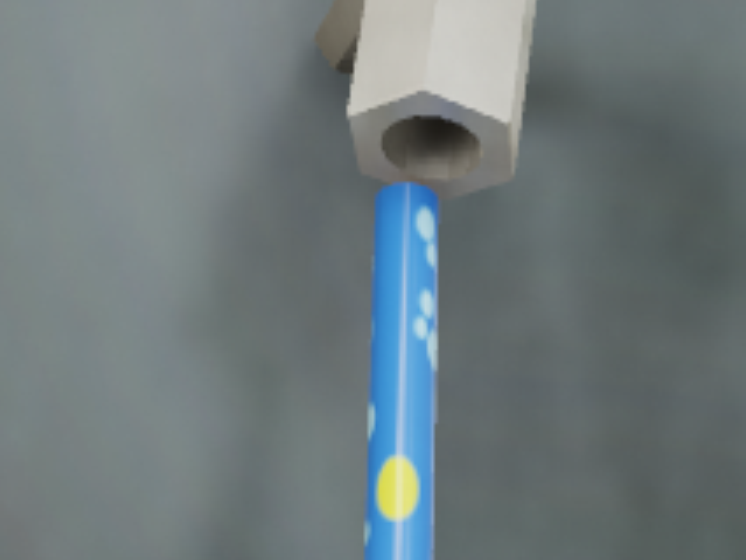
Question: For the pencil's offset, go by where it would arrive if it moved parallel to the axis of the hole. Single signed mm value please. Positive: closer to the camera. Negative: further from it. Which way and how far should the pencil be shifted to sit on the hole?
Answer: 9
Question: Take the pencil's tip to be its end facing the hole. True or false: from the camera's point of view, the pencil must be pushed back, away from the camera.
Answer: False
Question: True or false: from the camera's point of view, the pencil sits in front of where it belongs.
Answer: False
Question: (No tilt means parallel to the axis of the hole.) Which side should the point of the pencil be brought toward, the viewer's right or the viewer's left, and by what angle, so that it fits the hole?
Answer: The viewer's right, 6.1°
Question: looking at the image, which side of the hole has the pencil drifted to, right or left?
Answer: left
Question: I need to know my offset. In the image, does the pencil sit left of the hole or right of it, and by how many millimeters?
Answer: Left of it, 2 mm
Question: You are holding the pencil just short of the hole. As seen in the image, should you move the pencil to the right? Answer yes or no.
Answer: Yes
